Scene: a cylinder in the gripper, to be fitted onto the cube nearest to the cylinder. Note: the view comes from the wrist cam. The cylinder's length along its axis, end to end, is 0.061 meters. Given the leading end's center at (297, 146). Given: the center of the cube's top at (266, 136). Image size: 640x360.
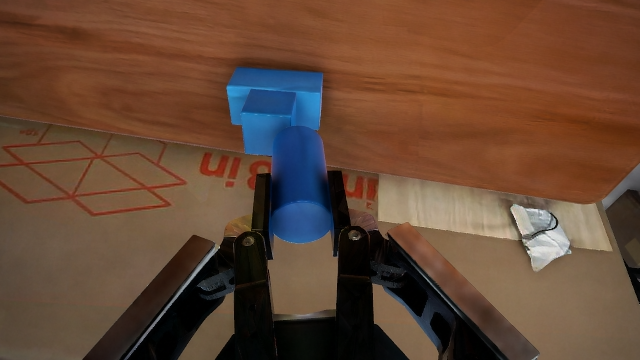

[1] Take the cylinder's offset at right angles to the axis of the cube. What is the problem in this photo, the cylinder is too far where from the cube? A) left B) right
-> B
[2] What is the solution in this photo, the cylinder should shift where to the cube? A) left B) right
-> A
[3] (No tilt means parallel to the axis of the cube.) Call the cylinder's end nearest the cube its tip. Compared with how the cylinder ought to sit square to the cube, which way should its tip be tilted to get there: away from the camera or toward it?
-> Toward it
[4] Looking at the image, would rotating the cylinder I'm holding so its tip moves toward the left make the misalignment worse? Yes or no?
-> Yes
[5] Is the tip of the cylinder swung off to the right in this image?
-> No.
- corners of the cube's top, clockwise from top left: (239, 112), (291, 116), (291, 158), (244, 154)
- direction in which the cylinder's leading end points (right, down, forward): [-0.07, -0.66, 0.75]
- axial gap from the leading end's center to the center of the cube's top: 4.0 mm
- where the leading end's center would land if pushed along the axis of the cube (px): (298, 142)
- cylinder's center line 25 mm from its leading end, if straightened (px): (293, 174)
